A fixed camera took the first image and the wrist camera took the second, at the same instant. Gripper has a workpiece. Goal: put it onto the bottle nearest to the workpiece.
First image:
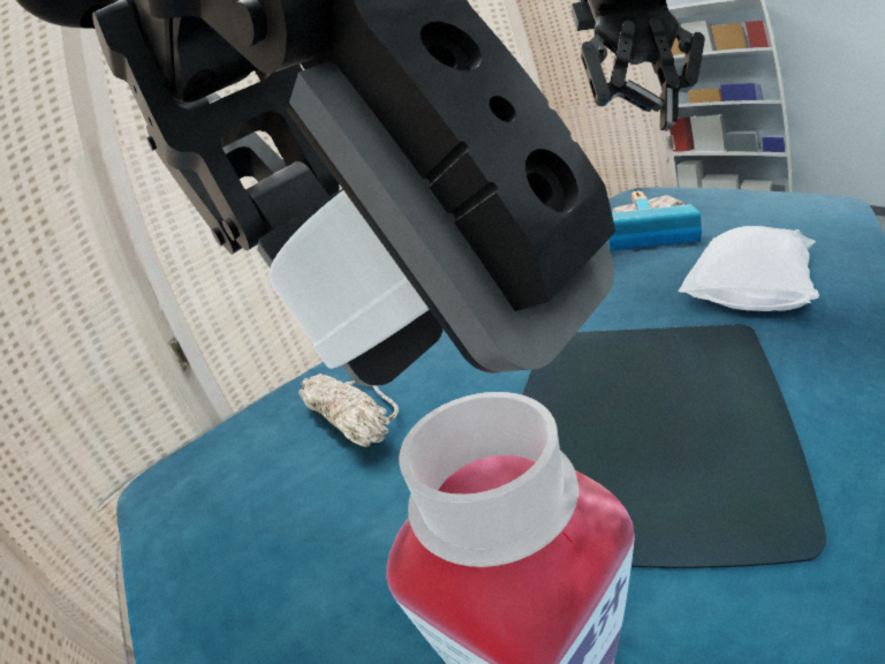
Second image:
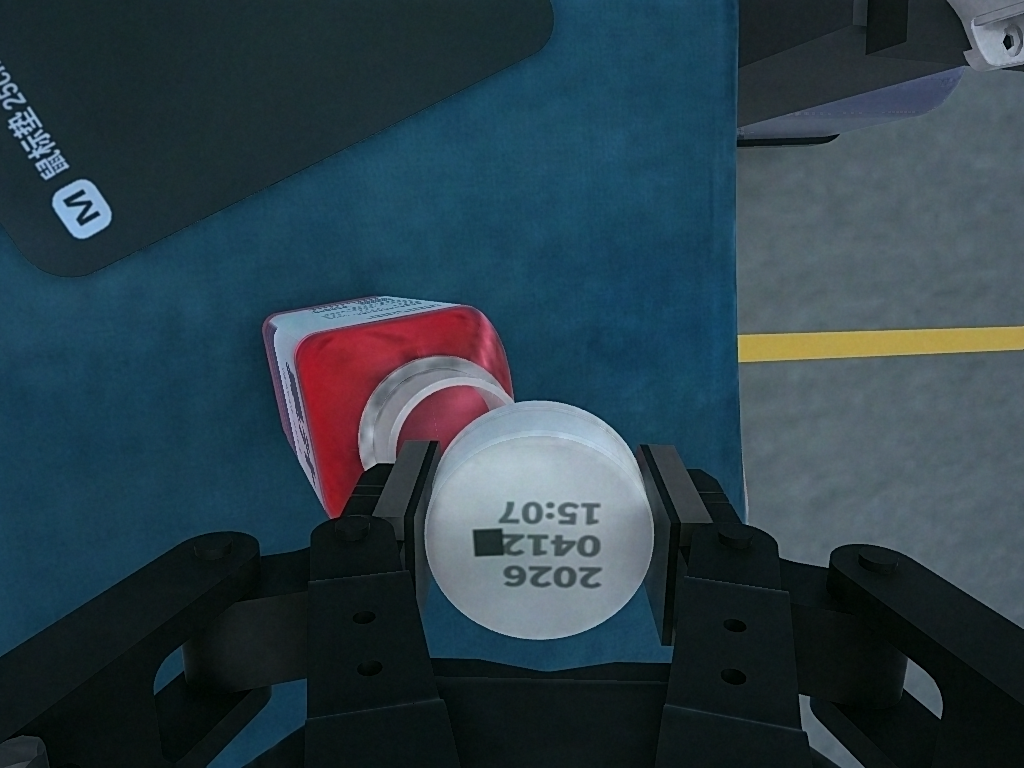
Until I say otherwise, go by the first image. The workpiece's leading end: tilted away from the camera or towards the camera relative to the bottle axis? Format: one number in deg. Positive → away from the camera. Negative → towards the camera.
-14
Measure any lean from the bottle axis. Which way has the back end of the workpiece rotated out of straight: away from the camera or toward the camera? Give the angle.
Away from the camera, 14°
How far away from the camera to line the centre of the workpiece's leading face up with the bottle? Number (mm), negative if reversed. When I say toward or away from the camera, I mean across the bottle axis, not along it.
5.1
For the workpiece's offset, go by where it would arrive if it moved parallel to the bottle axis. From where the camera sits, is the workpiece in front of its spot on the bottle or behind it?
in front
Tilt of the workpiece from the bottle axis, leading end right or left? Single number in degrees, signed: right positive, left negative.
19
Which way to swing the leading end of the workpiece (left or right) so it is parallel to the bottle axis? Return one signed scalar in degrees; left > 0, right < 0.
19
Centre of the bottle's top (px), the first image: (476, 439)
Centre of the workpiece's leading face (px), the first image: (432, 290)
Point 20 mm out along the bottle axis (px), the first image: (452, 358)
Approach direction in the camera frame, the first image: [0.25, 0.87, 0.42]
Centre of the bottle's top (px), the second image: (460, 450)
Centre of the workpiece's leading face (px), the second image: (537, 500)
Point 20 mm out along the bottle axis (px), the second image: (489, 469)
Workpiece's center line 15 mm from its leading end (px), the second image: (538, 537)
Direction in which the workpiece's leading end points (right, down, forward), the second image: [0.02, -0.28, 0.96]
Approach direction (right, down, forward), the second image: [-0.36, -0.13, 0.92]
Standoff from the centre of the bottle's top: 35.5 mm
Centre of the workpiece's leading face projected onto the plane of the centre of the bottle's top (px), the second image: (477, 460)
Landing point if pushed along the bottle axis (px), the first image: (479, 455)
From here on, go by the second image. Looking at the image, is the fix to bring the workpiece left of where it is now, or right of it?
The fix is to bring it left.
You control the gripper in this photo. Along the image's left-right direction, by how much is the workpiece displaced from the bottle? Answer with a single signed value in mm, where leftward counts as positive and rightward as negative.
-4.2 mm
